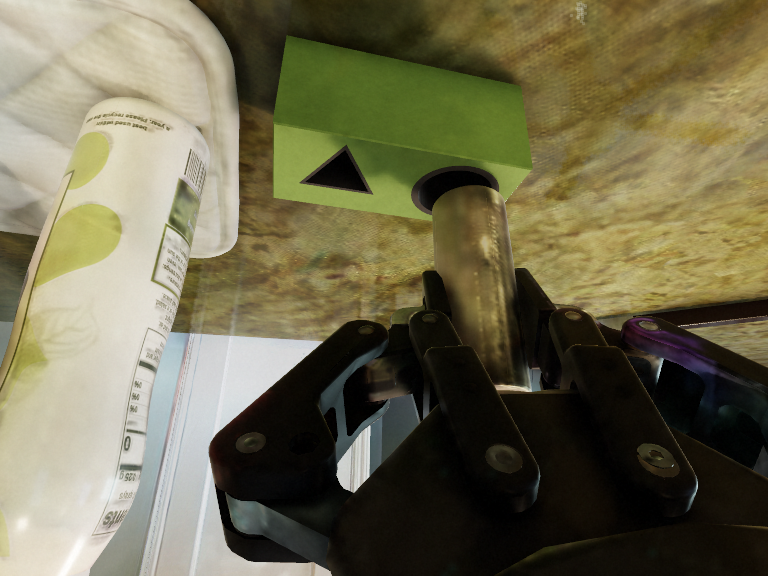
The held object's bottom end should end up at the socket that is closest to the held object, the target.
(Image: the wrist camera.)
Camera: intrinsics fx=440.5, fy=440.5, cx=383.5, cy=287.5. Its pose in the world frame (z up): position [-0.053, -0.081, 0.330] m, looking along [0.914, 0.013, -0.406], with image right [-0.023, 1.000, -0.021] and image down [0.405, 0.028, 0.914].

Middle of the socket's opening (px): [454, 194]
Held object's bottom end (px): [467, 208]
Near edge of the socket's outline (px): [452, 170]
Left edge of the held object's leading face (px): [432, 212]
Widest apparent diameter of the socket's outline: 74 px
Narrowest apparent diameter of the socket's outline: 43 px
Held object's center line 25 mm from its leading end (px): [472, 259]
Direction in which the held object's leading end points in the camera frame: [0.01, -0.88, 0.47]
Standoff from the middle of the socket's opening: 8 mm
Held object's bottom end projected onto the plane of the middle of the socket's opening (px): [466, 192]
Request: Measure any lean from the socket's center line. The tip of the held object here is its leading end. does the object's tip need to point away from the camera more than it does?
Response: no
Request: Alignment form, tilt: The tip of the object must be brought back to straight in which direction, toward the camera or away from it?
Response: The tip must be brought back 4° toward the camera.
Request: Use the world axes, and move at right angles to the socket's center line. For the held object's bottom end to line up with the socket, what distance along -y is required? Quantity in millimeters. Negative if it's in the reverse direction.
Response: 5
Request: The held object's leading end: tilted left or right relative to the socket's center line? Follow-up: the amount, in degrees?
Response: 1 deg left
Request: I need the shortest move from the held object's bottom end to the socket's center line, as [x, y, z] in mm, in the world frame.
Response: [1.2, -5.0, 0.0]
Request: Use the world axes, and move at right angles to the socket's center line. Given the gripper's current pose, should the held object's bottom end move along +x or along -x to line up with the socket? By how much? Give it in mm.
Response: 1 mm +x
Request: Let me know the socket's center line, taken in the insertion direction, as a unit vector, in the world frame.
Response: [0.00, 0.00, -1.00]
